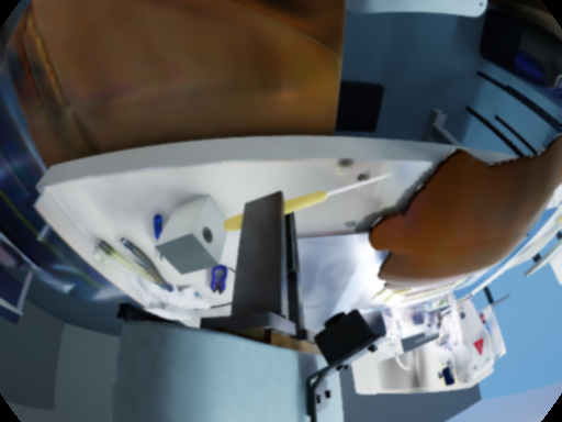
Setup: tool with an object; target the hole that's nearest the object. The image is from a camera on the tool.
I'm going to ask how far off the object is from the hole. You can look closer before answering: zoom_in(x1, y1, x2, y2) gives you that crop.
zoom_in(150, 180, 260, 290)
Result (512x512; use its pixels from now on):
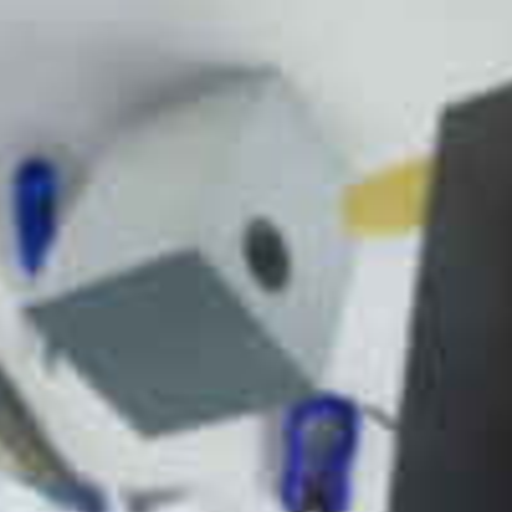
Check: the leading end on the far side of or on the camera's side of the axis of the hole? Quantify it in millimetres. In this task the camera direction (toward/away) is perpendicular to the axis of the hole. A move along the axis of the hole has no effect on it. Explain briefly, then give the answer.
Leading end at (348, 216), hole at (267, 254)
Gap along the axis ≈ 20.1 mm
Pushed straight in, it lands at (256, 247)
Its miss has a component of 8.8 px towards the camera
Scale that way ≈ 2.95 px/mm
Offset = 8.8 / 2.95 = 3.0 mm
Answer: Camera's side, 3.0 mm
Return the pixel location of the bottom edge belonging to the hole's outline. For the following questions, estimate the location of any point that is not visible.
(280, 292)
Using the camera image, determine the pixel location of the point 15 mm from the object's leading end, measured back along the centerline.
(420, 193)
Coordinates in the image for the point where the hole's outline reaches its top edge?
(254, 216)
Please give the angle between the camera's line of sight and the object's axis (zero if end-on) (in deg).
57°
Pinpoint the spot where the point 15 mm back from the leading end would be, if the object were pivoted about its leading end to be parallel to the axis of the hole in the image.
(423, 190)
